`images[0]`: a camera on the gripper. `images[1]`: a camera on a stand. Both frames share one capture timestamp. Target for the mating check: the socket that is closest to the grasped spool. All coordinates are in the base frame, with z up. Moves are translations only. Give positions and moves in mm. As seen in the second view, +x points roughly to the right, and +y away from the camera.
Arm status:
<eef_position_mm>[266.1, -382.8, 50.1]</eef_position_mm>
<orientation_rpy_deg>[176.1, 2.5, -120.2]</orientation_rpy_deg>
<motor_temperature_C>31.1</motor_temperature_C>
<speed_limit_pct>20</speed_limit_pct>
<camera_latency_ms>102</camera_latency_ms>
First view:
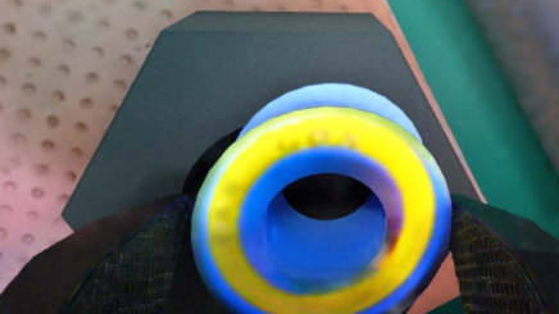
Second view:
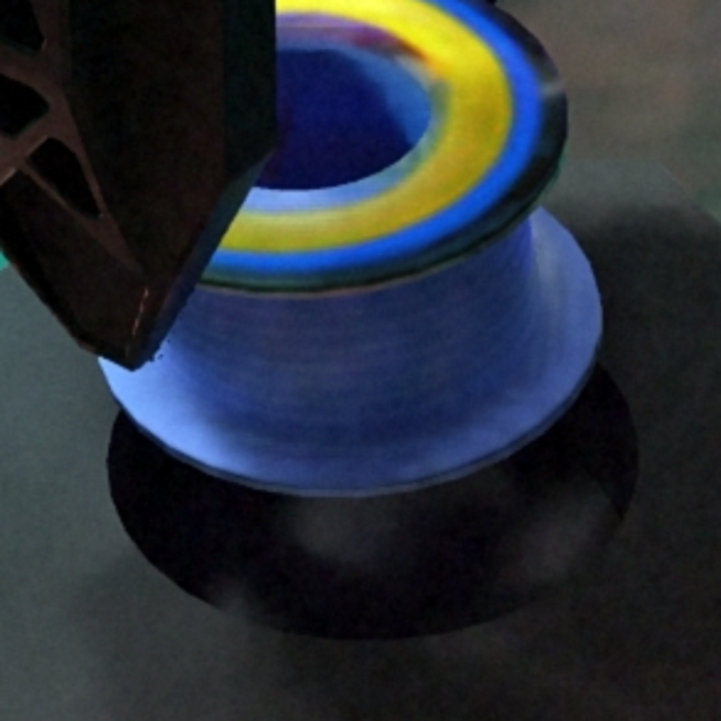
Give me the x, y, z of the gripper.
[266.1, -382.8, 50.1]

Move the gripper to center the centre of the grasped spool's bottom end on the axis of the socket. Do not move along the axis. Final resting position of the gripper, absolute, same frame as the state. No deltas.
[268.8, -396.7, 50.1]
